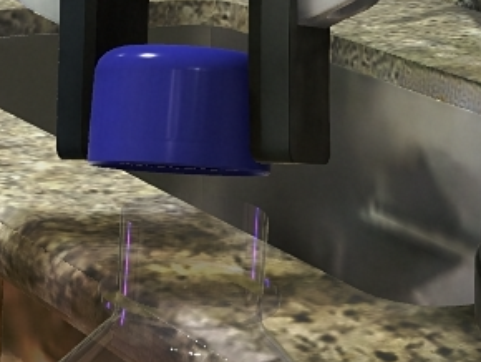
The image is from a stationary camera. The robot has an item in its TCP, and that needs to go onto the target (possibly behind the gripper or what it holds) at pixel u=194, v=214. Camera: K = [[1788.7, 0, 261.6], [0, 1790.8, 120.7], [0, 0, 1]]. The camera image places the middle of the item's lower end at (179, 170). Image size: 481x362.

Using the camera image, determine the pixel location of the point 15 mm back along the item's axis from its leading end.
(184, 82)

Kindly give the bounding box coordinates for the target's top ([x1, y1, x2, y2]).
[121, 192, 268, 237]

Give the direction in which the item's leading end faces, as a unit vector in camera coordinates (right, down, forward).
[-0.05, 1.00, -0.07]

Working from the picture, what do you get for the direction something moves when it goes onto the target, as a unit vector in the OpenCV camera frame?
[-0.07, 0.97, 0.24]

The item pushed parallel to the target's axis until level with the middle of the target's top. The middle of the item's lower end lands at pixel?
(176, 212)

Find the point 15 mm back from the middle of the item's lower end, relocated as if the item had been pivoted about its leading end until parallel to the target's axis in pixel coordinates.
(183, 84)

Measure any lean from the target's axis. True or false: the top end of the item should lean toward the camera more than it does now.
True

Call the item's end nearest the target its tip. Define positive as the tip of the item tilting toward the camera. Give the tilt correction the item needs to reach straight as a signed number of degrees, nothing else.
-18
